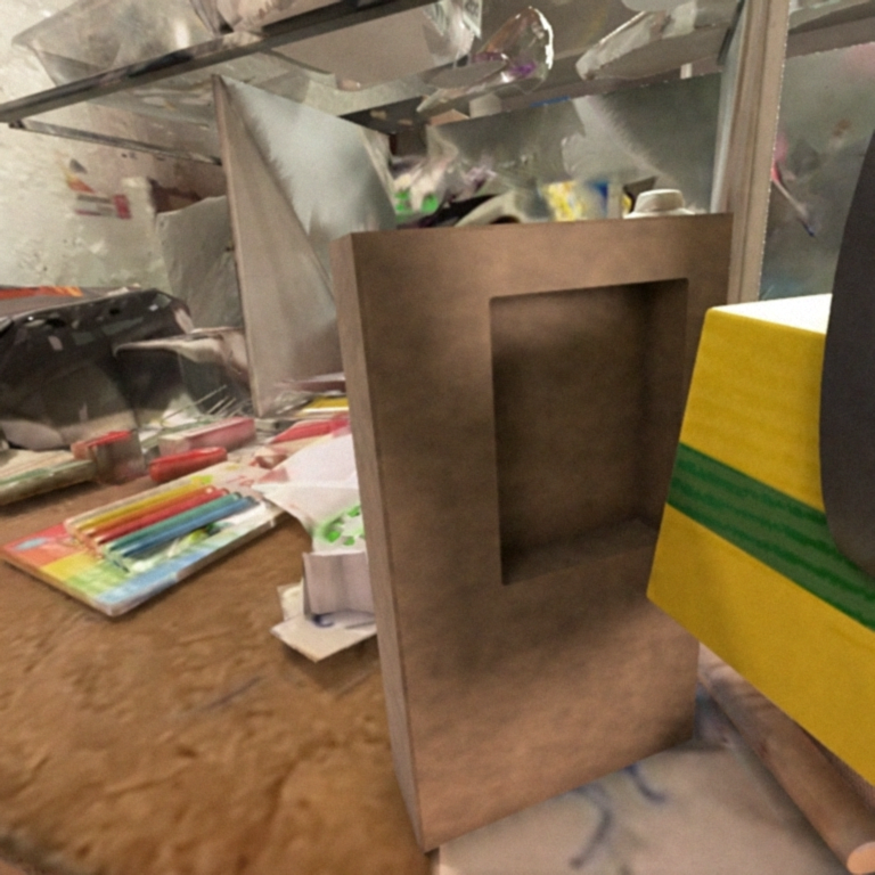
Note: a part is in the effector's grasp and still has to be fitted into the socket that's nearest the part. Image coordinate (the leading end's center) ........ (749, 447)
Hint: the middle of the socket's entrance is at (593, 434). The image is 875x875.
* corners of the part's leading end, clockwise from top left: (704, 307), (862, 287), (779, 541), (643, 597)
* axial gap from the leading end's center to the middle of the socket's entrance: 17 mm
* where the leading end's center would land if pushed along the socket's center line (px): (682, 426)

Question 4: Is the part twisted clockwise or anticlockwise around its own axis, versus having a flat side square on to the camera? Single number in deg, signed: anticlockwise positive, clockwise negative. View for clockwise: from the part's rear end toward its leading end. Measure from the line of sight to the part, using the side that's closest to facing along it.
+25.3

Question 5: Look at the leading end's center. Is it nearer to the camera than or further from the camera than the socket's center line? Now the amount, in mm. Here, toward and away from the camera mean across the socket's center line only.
21 mm further

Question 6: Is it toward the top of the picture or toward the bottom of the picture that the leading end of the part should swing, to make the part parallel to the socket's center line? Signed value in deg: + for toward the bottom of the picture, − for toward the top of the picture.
+5.4

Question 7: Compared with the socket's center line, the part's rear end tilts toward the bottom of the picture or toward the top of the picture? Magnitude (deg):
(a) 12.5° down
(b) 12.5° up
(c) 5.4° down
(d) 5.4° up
c

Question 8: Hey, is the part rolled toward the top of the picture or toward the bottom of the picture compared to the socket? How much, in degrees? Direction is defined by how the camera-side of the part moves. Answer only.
1.1° up

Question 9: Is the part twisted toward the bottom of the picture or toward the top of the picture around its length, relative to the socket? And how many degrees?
1.1° up

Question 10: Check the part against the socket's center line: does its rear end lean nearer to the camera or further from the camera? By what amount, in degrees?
9.7° further

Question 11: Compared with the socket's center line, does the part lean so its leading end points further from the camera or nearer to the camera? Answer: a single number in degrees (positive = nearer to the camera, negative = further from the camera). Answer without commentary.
+9.7
